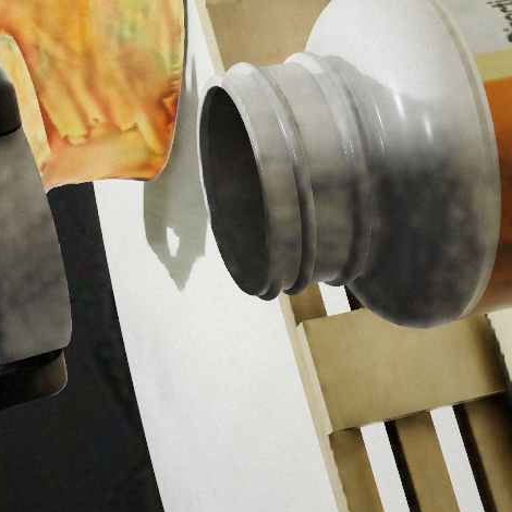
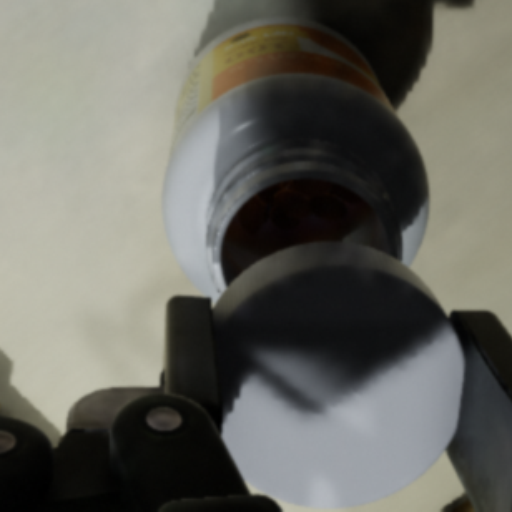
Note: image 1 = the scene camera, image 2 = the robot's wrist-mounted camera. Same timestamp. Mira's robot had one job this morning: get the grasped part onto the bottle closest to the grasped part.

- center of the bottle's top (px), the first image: x=230, y=187
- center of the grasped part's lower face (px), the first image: x=30, y=220
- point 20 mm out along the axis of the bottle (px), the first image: x=106, y=210
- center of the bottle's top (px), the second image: x=305, y=258
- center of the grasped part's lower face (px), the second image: x=324, y=360
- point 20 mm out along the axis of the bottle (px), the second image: x=314, y=305
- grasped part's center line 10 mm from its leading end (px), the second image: x=334, y=389
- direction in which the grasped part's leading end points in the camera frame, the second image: [-0.02, -0.25, 0.97]
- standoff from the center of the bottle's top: 31.3 mm
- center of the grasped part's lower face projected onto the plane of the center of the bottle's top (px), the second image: x=309, y=278
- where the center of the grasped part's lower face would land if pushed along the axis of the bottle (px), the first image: x=222, y=183

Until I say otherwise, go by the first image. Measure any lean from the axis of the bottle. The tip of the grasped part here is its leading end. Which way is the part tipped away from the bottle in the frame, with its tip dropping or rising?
rising

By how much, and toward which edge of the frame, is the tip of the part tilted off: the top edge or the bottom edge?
4° toward the top edge

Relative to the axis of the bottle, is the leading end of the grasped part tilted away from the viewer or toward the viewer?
away

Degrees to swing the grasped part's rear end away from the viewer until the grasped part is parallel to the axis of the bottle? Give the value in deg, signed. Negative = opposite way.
2

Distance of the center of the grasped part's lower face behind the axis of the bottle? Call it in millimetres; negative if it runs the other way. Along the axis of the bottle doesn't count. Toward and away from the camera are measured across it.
4.2

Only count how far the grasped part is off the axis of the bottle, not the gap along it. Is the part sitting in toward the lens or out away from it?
out
